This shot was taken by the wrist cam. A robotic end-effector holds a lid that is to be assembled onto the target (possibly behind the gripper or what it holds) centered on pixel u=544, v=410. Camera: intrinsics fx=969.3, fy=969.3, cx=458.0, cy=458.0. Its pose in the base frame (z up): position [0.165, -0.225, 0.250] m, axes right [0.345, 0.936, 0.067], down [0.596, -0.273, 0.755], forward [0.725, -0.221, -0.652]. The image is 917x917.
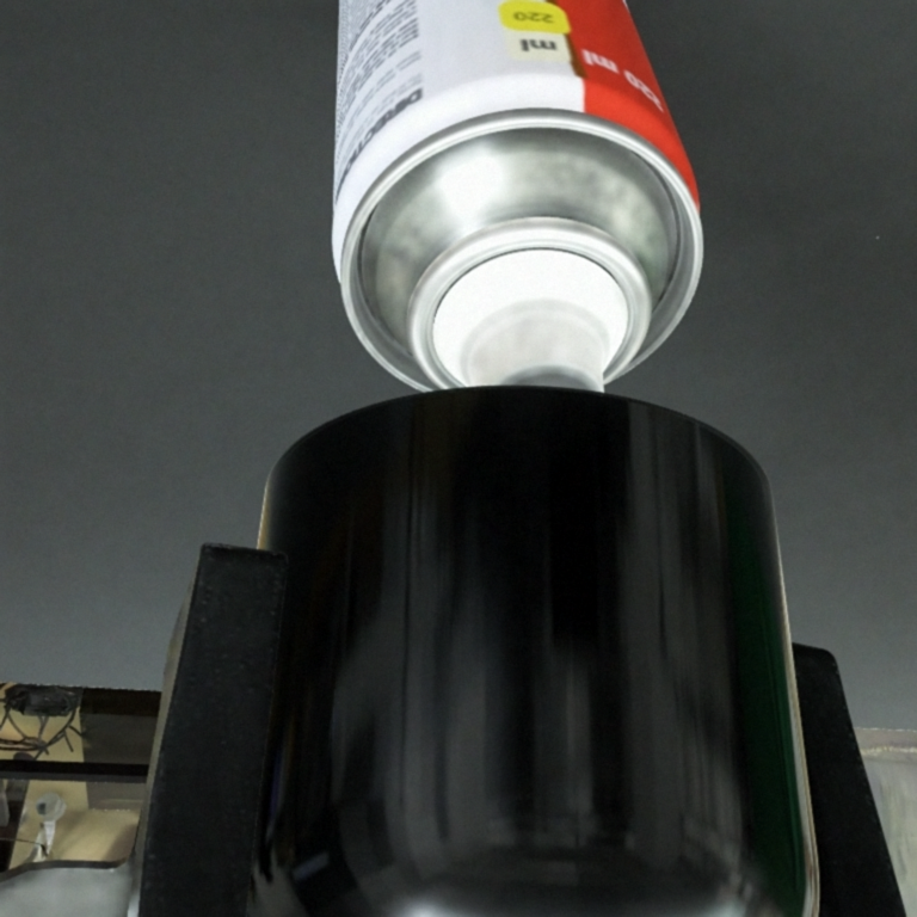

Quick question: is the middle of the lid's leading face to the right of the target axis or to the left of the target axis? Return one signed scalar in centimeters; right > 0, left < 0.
-0.5

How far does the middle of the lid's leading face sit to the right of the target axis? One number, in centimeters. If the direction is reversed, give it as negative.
-0.5

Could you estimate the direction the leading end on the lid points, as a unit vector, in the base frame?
[-0.16, 0.17, -0.97]

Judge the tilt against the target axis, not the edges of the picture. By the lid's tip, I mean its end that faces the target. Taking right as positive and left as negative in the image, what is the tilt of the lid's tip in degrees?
8°

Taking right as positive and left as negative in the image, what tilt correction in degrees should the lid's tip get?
-8°

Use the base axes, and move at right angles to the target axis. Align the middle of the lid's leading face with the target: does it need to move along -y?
No

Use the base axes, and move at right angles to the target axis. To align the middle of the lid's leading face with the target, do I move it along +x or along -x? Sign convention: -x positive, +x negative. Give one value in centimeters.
-0.5

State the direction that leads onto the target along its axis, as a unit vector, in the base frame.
[0.00, 0.00, -1.00]

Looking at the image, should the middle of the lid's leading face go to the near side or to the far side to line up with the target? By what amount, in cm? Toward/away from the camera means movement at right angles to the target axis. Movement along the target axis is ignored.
Far side, 0.4 cm

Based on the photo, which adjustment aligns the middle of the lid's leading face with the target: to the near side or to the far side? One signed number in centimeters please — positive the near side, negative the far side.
-0.4

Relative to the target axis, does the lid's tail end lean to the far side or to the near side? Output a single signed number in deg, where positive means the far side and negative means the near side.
11

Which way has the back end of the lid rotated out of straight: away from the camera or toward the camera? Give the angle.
Away from the camera, 11°

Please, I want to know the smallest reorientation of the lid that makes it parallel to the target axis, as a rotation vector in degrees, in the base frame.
[-10, -9, 0]

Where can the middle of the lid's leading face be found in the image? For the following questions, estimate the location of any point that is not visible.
(515, 518)

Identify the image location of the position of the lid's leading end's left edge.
(277, 524)

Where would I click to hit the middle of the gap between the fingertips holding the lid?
(506, 611)

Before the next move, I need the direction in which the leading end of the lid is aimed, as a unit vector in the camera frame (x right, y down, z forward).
[0.04, -0.88, 0.48]

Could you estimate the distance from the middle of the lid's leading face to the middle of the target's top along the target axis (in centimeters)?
1.9 cm

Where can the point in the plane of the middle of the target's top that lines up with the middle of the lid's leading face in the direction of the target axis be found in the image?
(498, 393)
